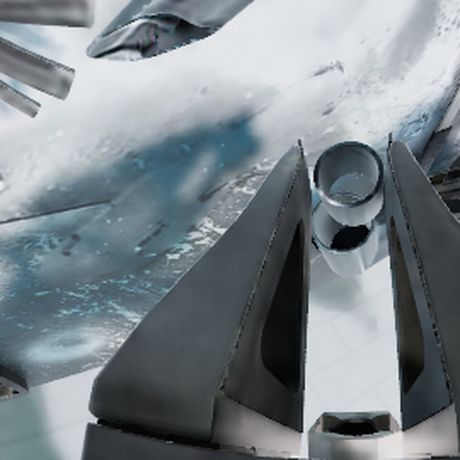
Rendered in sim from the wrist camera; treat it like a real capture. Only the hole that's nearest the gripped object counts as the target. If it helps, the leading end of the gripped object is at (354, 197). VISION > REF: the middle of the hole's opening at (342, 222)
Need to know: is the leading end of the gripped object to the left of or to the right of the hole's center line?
right
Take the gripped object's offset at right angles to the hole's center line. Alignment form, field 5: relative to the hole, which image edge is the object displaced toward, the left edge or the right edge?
Right edge
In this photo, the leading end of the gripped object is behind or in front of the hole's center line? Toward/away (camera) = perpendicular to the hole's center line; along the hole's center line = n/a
in front
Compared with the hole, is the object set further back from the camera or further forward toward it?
Further forward
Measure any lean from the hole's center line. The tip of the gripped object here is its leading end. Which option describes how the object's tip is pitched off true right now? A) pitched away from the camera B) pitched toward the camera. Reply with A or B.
A
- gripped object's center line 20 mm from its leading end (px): (349, 177)
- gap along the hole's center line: 37.6 mm
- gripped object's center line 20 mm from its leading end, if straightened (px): (348, 169)
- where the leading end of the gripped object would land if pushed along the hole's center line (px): (360, 233)
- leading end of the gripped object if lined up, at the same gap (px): (330, 184)
